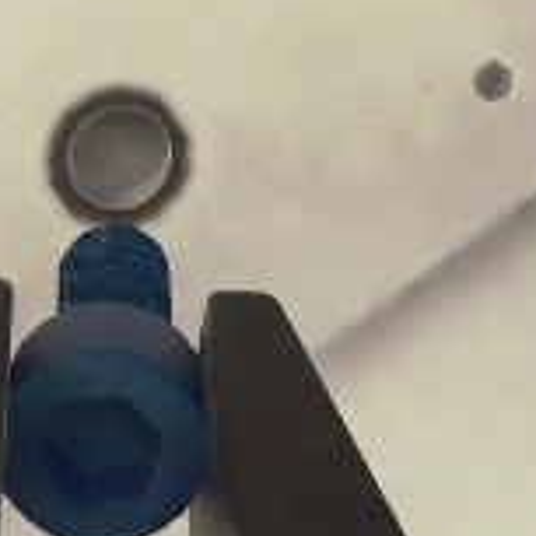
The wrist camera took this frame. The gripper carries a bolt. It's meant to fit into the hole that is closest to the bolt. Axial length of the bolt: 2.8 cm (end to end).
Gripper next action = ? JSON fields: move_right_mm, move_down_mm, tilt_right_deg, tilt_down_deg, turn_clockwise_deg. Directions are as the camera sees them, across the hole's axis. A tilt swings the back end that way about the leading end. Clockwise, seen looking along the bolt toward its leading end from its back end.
{"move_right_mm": 0.2, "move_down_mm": -2.9, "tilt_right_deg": 1, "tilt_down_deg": -8, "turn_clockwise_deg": 0}
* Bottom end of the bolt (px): (114,274)
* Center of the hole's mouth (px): (118,159)
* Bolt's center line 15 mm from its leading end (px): (109,359)
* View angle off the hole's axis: 10 degrees
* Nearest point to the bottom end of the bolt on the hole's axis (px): (117,234)
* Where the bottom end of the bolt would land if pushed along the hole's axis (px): (116,192)
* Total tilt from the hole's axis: 8 degrees
